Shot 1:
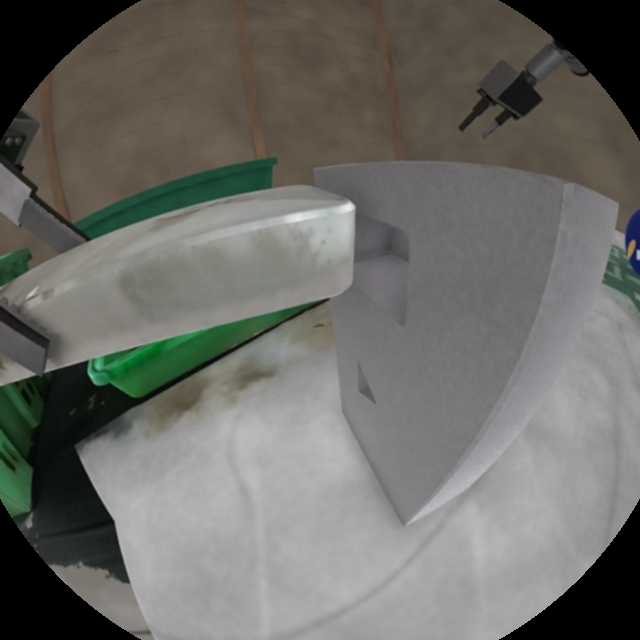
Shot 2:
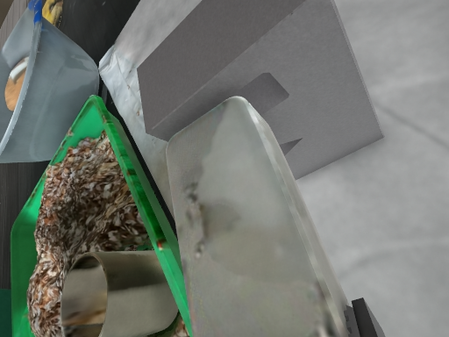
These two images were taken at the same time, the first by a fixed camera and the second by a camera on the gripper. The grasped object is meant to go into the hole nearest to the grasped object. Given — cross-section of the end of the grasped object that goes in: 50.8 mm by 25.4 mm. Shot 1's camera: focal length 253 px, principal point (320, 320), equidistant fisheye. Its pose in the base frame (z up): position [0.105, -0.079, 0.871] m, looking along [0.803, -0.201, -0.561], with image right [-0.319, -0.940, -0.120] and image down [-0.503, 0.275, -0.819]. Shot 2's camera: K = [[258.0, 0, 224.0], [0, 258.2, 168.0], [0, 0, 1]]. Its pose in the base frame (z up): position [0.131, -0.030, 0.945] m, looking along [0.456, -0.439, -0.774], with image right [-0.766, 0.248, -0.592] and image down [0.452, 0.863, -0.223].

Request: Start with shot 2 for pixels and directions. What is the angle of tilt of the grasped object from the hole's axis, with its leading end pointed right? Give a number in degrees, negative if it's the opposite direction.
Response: 0.1
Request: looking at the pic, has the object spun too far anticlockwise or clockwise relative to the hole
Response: clockwise
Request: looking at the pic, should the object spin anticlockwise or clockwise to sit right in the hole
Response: anticlockwise
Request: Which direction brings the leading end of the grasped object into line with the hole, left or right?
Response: right
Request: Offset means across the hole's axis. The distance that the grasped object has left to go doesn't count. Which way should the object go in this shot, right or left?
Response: It should go right.
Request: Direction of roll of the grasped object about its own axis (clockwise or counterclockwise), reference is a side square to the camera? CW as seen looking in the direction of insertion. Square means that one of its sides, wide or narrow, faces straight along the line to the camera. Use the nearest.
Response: counterclockwise
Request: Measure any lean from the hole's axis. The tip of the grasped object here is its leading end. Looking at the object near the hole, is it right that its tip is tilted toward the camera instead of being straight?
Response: No
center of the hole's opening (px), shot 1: (359, 253)
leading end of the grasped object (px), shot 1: (330, 226)
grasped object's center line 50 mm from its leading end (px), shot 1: (182, 255)
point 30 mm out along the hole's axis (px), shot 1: (266, 275)
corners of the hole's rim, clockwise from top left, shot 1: (327, 204), (409, 231), (404, 329), (334, 265)
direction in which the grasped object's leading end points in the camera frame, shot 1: [0.93, -0.23, 0.27]
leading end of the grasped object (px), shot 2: (213, 127)
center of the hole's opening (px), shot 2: (237, 113)
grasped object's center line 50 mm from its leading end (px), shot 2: (238, 217)
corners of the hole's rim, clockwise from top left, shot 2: (185, 130), (266, 69), (290, 95), (216, 145)
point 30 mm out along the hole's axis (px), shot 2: (254, 162)
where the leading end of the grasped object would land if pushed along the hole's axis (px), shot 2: (211, 120)
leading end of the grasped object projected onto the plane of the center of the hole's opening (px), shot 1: (342, 224)
